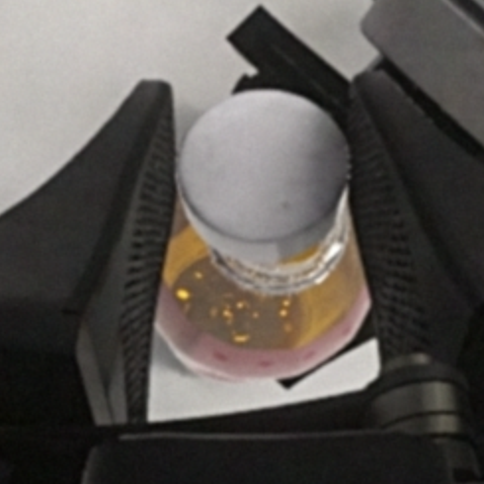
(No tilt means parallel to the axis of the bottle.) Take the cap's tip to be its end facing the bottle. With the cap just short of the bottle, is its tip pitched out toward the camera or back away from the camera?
Out toward the camera

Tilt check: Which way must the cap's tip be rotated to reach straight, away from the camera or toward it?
The tip must be rotated 5° away from the camera.

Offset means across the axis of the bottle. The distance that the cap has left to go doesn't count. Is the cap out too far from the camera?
Yes

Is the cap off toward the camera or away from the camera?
away from the camera

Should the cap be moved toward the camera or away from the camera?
toward the camera

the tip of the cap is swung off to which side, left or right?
right

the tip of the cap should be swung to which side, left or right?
left

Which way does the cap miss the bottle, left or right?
left

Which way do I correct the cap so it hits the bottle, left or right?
right

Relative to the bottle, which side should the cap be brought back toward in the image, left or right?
Right
